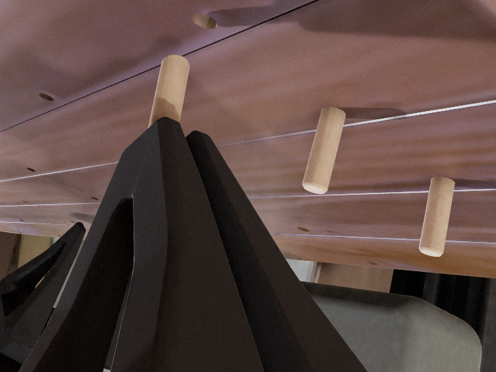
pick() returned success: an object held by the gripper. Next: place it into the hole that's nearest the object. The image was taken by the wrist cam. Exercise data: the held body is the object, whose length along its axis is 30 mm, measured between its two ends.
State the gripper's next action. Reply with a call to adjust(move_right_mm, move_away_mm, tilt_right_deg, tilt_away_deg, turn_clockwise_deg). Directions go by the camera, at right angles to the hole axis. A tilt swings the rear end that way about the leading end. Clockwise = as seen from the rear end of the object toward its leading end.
adjust(2.6, -2.5, -8, 5, 0)
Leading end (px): (176, 60)
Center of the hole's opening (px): (204, 21)
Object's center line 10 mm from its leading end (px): (167, 104)
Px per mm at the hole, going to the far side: 2.4
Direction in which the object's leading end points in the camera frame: [0.17, -0.89, 0.43]
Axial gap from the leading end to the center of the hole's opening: 9 mm
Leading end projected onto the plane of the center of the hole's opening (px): (190, 22)
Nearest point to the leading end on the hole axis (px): (190, 60)
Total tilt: 10°
